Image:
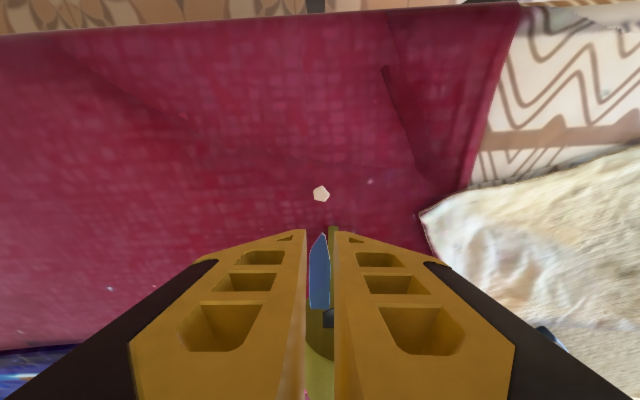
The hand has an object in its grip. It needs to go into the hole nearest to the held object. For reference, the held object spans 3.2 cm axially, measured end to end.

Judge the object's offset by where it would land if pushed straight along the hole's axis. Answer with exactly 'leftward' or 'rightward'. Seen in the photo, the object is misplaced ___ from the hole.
leftward
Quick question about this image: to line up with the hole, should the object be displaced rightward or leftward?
It should be displaced rightward.
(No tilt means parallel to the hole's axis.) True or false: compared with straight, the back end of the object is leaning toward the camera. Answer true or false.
false
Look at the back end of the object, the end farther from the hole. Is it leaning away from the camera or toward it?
Away
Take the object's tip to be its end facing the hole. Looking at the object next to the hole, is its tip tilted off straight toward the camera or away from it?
Its tip is tilted off toward the camera.
